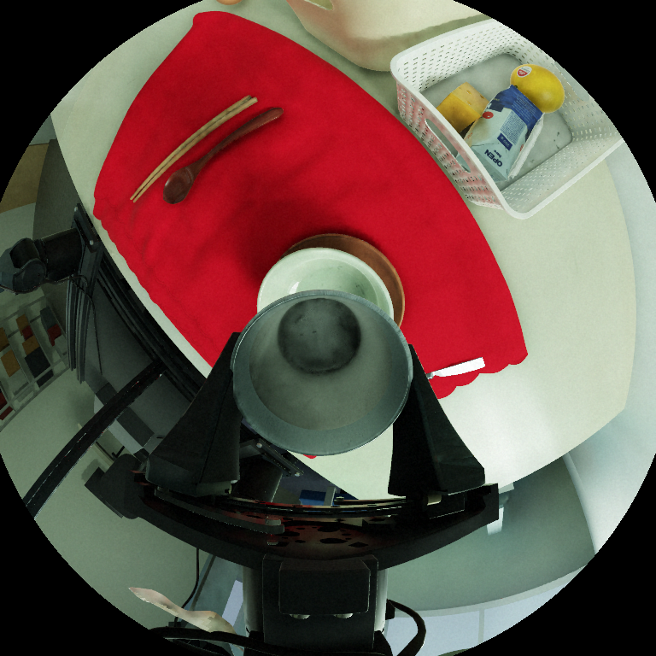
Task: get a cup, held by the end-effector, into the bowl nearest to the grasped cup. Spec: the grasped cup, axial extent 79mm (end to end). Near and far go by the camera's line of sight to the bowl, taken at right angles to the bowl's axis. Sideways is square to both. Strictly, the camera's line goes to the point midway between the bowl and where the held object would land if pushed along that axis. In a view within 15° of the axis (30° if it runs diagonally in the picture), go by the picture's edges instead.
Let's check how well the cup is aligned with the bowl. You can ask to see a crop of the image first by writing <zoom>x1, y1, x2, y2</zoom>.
<zoom>160, 180, 520, 540</zoom>
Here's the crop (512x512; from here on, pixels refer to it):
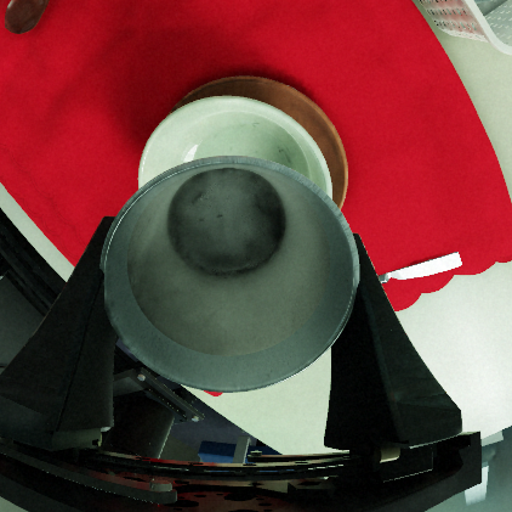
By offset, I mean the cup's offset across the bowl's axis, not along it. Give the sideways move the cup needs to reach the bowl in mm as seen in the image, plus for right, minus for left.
-4 mm
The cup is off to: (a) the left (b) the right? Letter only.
b
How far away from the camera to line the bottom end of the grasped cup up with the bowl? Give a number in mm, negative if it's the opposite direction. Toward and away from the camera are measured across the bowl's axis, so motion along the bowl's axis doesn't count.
11
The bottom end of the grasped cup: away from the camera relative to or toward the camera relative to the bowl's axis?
Toward
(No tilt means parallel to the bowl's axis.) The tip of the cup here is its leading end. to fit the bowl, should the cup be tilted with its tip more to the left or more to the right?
right
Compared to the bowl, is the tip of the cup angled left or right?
Left.
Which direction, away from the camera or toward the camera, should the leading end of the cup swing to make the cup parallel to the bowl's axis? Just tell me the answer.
Toward
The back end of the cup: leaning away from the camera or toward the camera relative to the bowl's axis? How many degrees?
Toward, 19 degrees
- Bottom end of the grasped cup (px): (226, 222)
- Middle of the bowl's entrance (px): (229, 198)
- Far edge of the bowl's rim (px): (197, 265)
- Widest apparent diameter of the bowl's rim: 189 px
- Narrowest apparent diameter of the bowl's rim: 168 px
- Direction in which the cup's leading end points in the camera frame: [-0.05, -0.22, 0.97]
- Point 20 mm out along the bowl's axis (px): (222, 212)
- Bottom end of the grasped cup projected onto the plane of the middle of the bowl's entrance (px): (242, 187)
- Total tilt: 20 degrees
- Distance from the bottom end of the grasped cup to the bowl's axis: 12 mm
